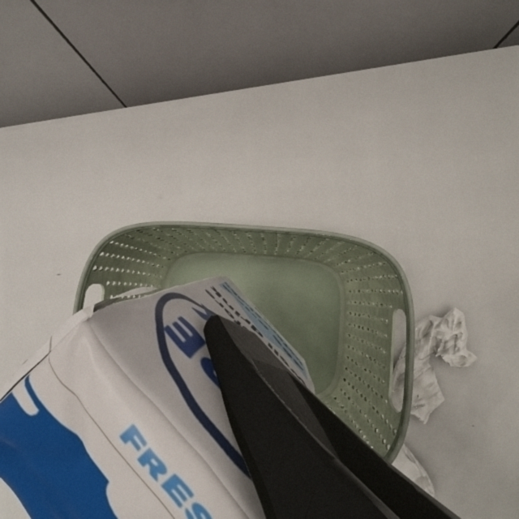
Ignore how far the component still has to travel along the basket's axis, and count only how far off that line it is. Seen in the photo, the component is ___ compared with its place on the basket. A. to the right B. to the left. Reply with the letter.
A

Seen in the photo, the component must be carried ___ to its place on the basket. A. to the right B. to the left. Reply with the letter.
B

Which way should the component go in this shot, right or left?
It should go left.

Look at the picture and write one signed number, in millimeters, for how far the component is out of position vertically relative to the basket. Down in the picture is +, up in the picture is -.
-10.6 mm

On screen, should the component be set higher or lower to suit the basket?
lower

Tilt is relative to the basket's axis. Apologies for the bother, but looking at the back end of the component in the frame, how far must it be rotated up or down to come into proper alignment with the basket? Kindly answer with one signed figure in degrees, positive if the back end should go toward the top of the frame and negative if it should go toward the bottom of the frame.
+4°

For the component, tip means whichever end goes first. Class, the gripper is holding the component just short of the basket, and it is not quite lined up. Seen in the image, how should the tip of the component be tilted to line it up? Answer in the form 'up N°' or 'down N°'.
down 4°

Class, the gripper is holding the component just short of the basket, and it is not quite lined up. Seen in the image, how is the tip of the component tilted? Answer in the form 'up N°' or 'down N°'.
up 4°
